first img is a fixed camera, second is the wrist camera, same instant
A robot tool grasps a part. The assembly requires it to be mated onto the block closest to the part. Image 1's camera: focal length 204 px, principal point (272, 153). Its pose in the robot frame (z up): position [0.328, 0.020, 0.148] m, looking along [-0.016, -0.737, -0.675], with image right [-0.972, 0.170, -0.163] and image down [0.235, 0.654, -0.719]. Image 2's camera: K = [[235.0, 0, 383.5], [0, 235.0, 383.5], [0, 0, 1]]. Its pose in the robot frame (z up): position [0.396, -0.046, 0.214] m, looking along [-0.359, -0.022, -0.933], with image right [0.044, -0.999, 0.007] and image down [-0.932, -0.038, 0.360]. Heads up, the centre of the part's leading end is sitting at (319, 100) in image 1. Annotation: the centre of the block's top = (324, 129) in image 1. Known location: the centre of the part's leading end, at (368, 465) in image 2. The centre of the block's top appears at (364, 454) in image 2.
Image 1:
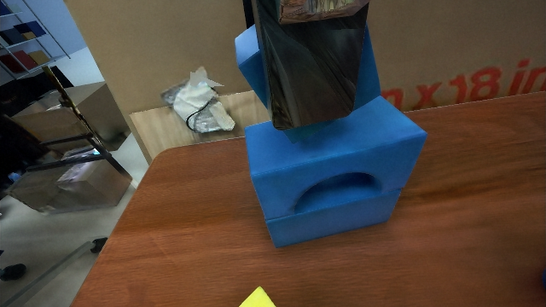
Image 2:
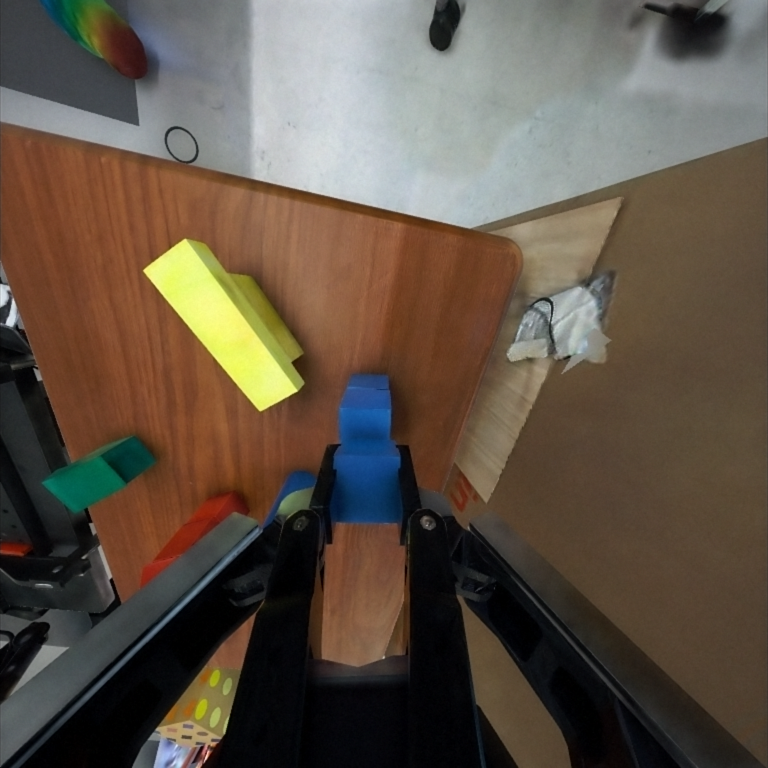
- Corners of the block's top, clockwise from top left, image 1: (243, 126), (380, 93), (430, 133), (249, 177)
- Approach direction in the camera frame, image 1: [0.16, 0.72, 0.68]
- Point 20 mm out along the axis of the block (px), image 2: (361, 479)
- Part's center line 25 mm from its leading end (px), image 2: (367, 485)
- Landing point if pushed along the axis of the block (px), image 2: (369, 453)
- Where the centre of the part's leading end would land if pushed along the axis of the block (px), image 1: (319, 125)

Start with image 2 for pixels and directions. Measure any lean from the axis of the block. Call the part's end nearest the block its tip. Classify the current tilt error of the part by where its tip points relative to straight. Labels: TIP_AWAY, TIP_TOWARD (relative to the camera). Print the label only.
TIP_AWAY

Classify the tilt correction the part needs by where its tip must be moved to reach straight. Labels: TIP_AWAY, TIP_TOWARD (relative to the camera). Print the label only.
TIP_TOWARD

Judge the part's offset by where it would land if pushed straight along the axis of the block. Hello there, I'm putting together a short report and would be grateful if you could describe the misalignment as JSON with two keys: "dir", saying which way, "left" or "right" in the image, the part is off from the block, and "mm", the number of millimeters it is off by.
{"dir": "right", "mm": 3.1}

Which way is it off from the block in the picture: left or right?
Right

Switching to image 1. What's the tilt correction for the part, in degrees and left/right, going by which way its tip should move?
20° left

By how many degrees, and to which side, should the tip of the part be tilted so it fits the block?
20° to the left
